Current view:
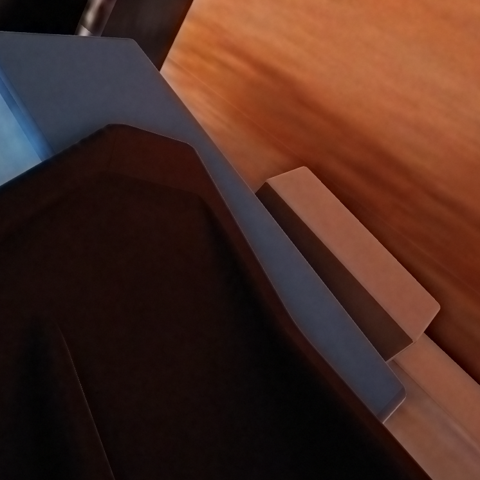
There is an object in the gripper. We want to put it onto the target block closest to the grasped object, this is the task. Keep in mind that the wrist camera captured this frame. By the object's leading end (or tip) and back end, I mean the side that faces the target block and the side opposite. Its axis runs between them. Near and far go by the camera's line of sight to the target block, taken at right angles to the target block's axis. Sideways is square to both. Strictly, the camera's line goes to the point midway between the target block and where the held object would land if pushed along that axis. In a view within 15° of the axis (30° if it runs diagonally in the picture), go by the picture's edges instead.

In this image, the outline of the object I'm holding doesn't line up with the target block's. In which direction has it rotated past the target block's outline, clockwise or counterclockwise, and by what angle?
Clockwise, 2°.
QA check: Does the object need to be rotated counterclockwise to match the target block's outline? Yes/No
Yes
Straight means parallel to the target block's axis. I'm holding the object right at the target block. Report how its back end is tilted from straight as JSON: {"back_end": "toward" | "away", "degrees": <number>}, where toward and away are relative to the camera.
{"back_end": "away", "degrees": 2}
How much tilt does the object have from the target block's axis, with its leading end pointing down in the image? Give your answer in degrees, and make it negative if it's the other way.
4
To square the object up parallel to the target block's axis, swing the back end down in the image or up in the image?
Down
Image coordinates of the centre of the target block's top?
(272, 312)
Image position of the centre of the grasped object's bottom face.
(195, 246)
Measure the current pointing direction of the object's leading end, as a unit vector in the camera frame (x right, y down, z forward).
[0.68, -0.09, 0.73]
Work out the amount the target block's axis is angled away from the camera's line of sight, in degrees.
35
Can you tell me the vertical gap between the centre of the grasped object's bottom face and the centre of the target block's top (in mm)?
8.7
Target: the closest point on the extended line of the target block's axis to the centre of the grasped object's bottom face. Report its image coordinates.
(243, 334)
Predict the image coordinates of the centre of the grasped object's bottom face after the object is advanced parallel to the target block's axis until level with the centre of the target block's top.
(227, 231)
